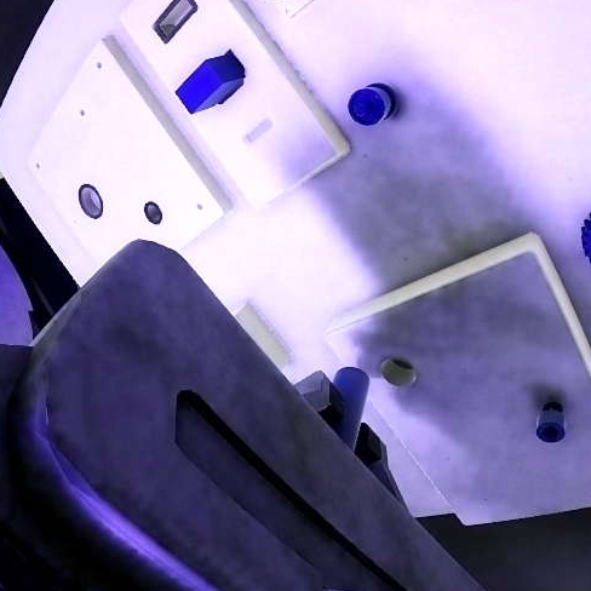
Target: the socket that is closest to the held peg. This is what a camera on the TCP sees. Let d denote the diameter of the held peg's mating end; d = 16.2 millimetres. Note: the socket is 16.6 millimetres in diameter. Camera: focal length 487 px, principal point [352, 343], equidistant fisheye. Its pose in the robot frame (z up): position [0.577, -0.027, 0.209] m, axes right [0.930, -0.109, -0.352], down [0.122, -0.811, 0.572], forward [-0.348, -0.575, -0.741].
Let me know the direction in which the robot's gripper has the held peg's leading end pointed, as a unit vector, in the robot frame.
[-0.18, -0.03, -0.98]
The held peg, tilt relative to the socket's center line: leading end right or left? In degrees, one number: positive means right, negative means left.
-9
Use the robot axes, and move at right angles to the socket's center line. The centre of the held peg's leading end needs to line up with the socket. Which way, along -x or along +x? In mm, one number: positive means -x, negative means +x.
-15.8
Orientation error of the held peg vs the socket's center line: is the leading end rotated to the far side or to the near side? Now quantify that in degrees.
6 degrees to the far side
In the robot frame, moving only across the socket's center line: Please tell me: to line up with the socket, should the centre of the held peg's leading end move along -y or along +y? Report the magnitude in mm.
6.0 mm -y
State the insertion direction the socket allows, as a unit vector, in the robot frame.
[0.00, 0.00, -1.00]
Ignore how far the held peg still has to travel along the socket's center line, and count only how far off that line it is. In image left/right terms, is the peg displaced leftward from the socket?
Yes
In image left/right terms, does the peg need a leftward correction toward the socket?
No
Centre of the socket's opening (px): [398, 372]
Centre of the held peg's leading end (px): [352, 380]
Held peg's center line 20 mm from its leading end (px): [343, 410]
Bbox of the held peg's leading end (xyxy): [334, 365, 370, 394]
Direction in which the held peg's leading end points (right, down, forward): [0.18, -0.56, 0.81]
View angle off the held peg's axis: 40 degrees
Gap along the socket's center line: 16.7 mm
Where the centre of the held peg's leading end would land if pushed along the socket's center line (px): [364, 358]
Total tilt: 10 degrees
